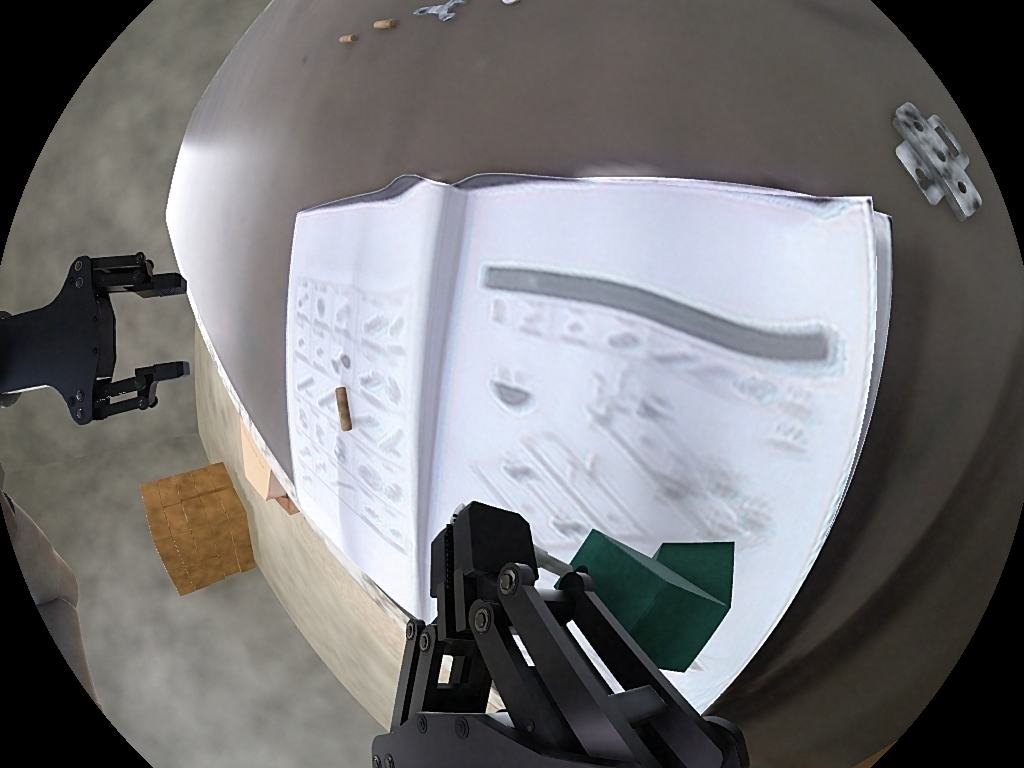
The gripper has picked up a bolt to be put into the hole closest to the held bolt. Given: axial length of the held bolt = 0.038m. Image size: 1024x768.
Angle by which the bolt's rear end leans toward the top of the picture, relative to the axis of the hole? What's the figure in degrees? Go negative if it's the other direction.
1.0
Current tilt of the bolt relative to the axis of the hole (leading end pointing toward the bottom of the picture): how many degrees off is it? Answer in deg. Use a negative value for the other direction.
1.0
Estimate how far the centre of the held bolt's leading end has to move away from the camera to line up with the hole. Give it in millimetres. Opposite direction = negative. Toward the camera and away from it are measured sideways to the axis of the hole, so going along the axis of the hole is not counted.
2
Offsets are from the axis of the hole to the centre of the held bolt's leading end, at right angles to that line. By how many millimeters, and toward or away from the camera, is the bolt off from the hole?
2 mm toward the camera.
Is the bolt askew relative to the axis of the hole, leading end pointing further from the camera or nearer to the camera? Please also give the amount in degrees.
nearer, 1.1°
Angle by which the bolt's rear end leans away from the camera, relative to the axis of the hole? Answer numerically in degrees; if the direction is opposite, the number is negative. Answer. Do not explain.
1.1
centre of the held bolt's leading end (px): [567, 571]
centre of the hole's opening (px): [579, 576]
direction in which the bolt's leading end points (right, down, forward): [0.81, 0.57, 0.18]
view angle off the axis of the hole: 53.6°
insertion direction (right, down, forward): [0.81, 0.56, 0.20]
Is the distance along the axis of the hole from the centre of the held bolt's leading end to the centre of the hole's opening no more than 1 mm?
no
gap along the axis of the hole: 6 mm
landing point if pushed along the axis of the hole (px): [583, 578]
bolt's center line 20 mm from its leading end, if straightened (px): [512, 546]
